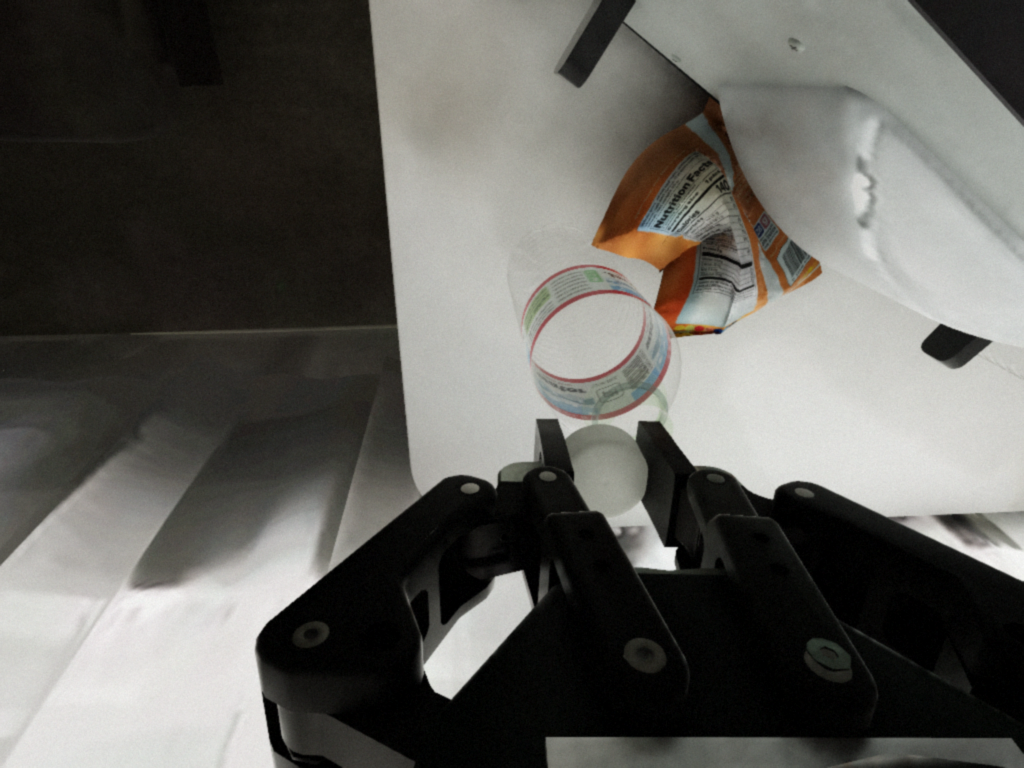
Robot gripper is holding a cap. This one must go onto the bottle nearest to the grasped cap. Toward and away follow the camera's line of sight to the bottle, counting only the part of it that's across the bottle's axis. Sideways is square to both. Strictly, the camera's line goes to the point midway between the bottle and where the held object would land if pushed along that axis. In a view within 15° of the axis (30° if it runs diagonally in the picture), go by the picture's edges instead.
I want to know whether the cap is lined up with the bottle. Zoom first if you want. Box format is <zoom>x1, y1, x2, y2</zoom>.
<zoom>450, 290, 740, 580</zoom>
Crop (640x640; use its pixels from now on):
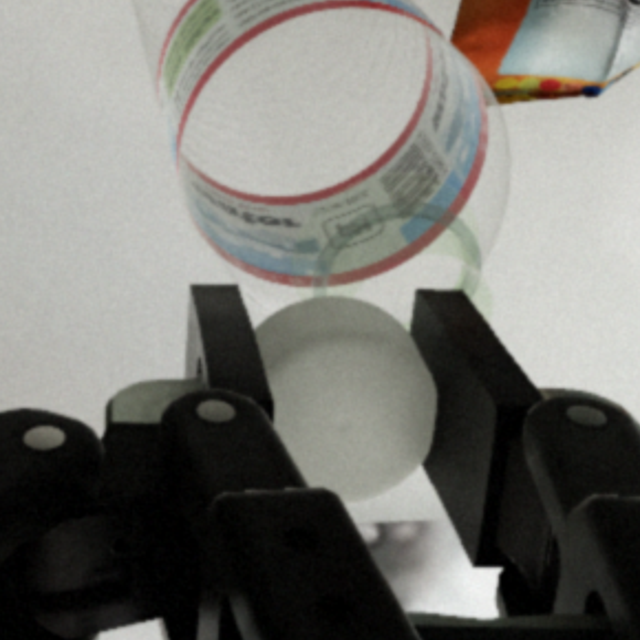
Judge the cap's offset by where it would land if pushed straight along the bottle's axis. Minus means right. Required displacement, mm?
-16.4 mm
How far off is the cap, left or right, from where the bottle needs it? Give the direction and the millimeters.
16.4 mm left
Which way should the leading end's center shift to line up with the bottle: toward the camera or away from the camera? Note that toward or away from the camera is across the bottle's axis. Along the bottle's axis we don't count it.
Away
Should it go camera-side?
No.
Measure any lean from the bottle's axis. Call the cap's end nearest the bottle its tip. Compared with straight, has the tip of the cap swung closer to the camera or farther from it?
farther
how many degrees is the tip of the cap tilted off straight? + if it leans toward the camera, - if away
-11.3°
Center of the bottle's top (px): (398, 280)
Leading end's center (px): (326, 384)
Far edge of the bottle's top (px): (423, 341)
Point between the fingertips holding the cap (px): (319, 345)
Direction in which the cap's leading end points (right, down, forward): [-0.03, -0.33, 0.94]
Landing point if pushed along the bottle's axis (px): (287, 276)
